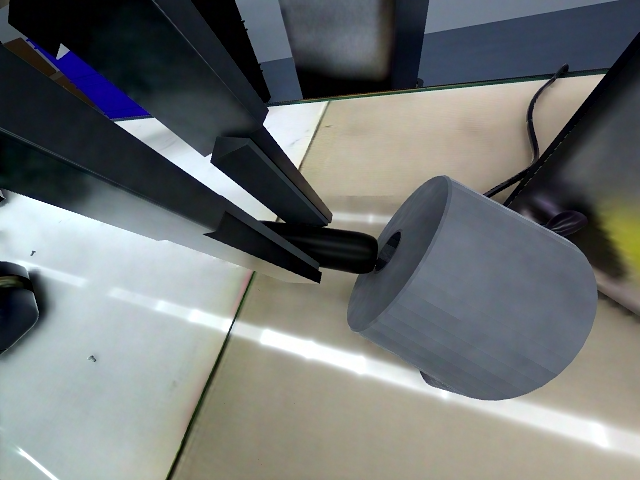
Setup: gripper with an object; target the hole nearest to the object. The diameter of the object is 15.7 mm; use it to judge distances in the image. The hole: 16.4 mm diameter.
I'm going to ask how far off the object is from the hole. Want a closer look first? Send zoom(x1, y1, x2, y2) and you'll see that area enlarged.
zoom(290, 150, 470, 330)
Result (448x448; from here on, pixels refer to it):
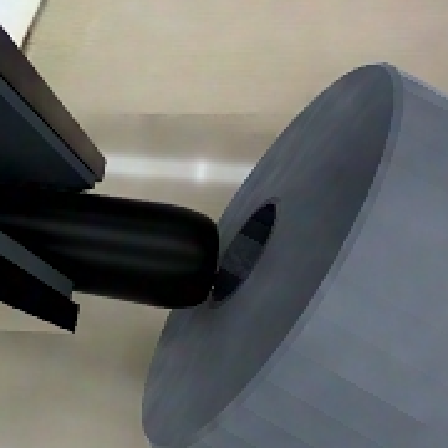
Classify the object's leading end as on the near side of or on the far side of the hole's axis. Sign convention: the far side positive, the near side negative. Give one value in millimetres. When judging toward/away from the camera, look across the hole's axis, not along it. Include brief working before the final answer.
Leading end at [213, 262], hole at [242, 252]
Gap along the axis ≈ 2.7 mm
Pushed straight in, it lands at [229, 271]
Its miss has a component of 1.5 px to the far side
Scale that way ≈ 1.72 px/mm
Offset = 1.5 / 1.72 = 0.9 mm
Answer: 0.9
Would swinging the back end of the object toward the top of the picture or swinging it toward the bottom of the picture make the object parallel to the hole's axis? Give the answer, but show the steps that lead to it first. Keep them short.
Leading end at [213, 262]
30 mm back along its center line: [18, 232]
If it were straight, that would be at [38, 164]
The difference has a component of 70.0 px toward the bottom of the picture
At about 6.45 px/mm, that's 70.0 / 6.45 = 10.9 mm
Its back end leans asin(10.9 / 30) = 21° that way, so its leading end points toward the top of the picture
Answer: Up
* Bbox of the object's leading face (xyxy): [205, 219, 222, 306]
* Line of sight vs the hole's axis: 76°
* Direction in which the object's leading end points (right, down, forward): [0.98, 0.15, -0.14]
